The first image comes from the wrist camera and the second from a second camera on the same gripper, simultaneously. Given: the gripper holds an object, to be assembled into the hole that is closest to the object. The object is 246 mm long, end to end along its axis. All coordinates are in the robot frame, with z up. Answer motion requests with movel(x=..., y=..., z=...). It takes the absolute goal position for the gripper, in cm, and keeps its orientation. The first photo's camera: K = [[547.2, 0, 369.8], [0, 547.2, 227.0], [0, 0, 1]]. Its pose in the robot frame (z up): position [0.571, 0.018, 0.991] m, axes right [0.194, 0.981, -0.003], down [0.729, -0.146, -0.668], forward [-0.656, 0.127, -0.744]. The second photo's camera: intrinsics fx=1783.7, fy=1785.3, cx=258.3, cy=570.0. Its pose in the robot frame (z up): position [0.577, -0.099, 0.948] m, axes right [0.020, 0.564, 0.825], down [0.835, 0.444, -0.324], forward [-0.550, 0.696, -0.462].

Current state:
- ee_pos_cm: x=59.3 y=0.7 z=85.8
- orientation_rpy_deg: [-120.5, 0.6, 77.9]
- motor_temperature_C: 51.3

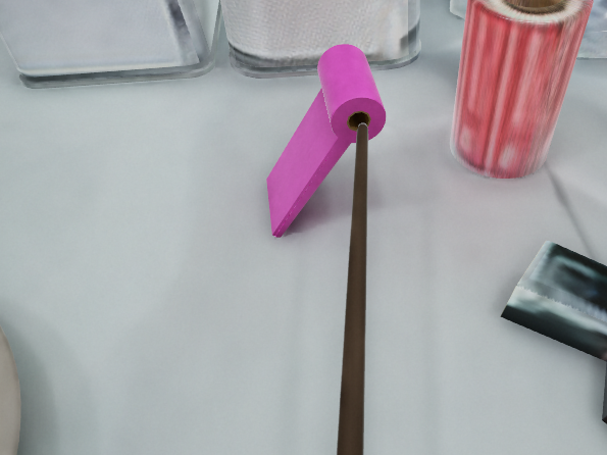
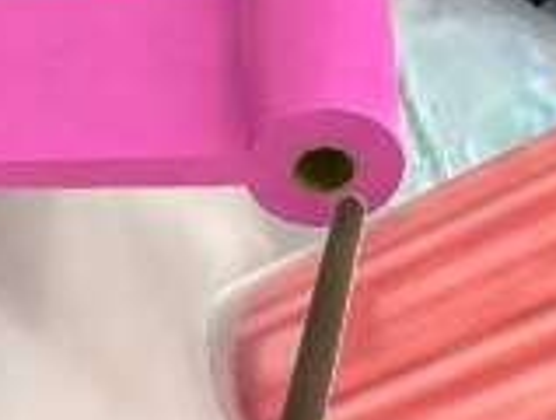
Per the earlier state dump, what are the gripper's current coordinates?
x=59.3 y=0.7 z=85.8
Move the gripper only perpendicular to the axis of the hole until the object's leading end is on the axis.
movel(x=59.3, y=0.7, z=85.4)
